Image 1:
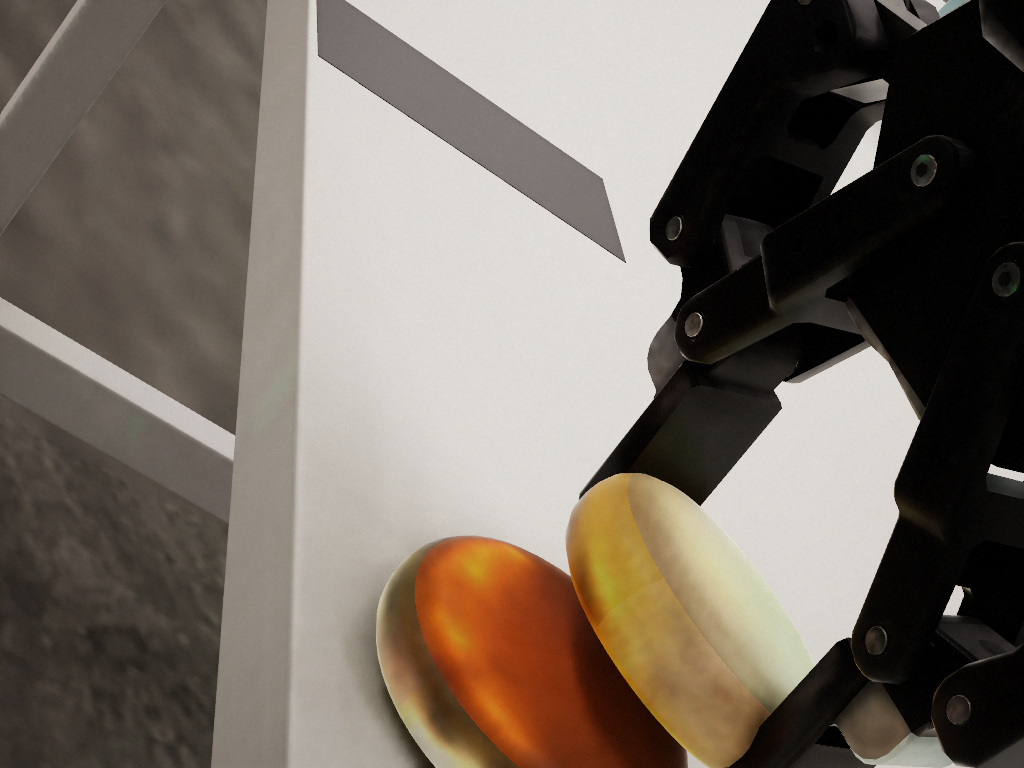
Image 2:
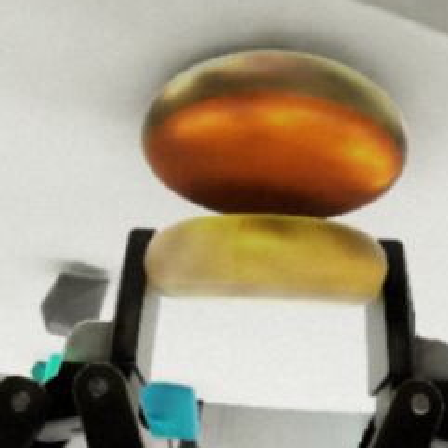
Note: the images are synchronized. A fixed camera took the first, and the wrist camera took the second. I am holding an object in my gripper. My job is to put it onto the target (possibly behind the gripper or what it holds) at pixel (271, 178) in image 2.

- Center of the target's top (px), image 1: (565, 667)
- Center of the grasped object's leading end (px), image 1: (656, 657)
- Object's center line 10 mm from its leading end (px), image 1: (701, 624)
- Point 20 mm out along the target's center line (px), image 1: (641, 594)
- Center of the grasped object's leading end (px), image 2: (270, 232)
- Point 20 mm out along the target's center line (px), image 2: (268, 255)
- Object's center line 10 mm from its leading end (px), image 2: (268, 269)
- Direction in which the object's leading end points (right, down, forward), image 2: [0.06, -0.98, 0.21]
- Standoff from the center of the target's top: 7.1 mm
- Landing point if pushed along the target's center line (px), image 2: (270, 208)
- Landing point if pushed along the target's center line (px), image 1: (630, 681)
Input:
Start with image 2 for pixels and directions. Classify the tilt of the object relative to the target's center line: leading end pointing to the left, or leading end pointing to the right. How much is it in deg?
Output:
0 deg
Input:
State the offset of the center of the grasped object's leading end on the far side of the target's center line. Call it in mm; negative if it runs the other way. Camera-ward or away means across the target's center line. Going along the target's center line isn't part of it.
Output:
17.0
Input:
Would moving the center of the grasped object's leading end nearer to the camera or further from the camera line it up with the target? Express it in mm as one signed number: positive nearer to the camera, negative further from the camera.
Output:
17.0
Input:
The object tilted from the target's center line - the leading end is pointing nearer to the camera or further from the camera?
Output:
Nearer
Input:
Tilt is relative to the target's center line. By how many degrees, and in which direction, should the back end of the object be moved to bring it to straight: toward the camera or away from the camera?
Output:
12°, toward the camera
